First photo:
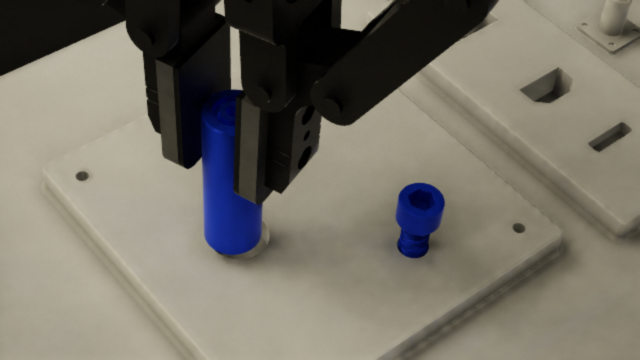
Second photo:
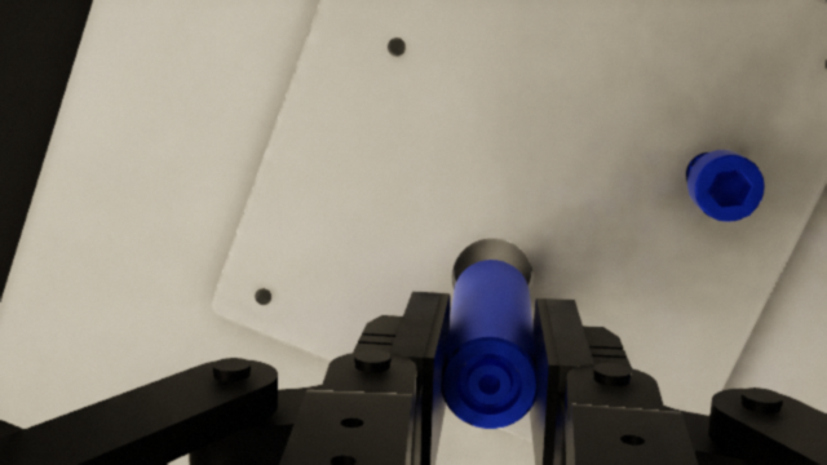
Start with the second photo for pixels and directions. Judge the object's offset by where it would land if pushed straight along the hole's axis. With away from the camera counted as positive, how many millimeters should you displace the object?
-3.0 mm
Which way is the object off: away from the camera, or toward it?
away
